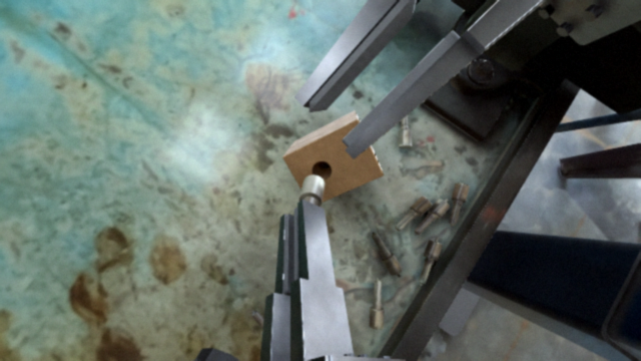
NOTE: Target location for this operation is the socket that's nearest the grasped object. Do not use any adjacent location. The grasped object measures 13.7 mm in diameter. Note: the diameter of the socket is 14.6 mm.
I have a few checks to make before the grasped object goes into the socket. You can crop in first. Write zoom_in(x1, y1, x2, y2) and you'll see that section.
zoom_in(270, 140, 380, 250)
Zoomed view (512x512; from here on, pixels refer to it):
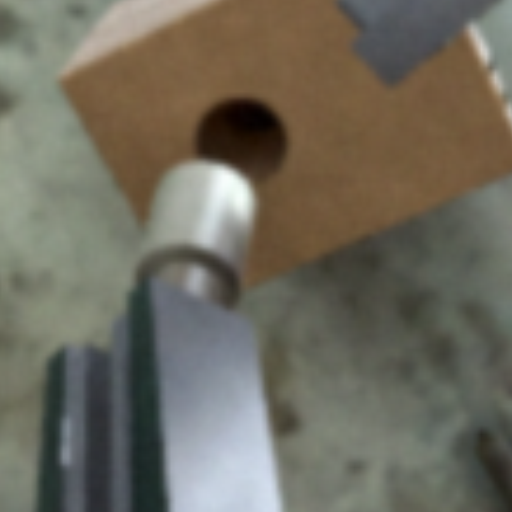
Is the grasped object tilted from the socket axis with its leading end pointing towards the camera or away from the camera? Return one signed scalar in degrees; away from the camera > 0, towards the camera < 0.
-18
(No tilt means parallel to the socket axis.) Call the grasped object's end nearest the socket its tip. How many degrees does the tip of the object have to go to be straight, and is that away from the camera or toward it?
18°, away from the camera
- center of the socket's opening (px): x=241, y=143
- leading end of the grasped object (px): x=206, y=199
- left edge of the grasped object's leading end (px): x=157, y=187
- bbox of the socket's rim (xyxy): [195, 98, 287, 186]
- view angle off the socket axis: 20 degrees
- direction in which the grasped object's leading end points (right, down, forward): [0.12, -0.63, 0.76]
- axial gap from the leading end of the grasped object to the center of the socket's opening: 25 mm
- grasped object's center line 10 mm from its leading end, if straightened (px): x=198, y=227
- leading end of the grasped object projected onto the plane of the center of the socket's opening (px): x=222, y=139
